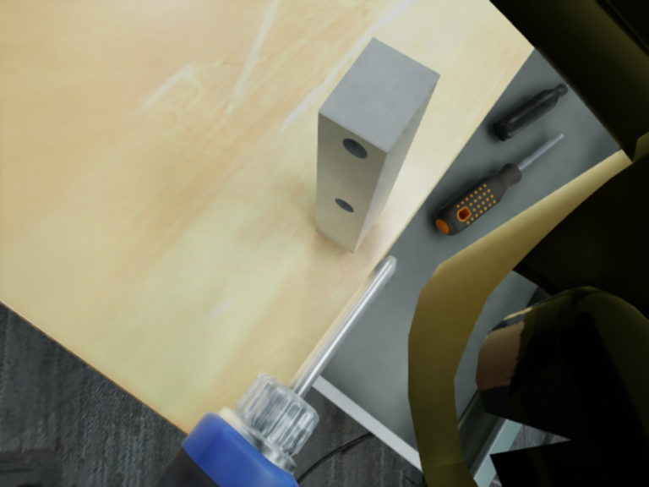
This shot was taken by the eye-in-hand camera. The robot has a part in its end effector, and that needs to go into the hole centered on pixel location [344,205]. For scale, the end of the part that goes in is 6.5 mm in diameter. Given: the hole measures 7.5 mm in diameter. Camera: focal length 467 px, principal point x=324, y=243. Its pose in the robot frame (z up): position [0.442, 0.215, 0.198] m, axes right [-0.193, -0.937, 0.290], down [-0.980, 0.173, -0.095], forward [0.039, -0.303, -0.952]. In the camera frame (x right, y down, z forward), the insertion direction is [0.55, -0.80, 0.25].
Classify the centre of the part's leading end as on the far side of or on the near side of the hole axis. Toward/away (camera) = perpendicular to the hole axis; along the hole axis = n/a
Far side
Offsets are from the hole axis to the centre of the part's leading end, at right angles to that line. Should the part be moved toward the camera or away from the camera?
toward the camera
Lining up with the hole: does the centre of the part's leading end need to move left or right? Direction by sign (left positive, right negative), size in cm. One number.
+2.42
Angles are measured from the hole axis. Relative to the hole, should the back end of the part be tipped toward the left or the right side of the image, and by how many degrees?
Toward the right side, 5 degrees
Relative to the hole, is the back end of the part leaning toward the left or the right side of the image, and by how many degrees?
Toward the left side, 5 degrees
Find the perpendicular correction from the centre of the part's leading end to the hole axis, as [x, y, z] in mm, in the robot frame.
[18.8, 17.9, 3.2]
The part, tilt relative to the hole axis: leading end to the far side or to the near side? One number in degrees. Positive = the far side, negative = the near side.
+5
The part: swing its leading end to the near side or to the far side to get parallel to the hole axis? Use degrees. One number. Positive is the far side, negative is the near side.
-5
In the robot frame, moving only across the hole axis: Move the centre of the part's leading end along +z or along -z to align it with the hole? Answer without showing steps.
+z
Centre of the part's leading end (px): x=393, y=258
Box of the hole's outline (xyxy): [335, 198, 353, 212]
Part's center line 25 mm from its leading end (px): x=352, y=313
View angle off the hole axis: 71°
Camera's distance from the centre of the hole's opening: 15.9 cm
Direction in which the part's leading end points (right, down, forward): [0.60, -0.73, 0.32]
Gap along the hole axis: 0.33 cm
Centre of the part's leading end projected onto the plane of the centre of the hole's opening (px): x=397, y=250
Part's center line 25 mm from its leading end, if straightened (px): x=356, y=317
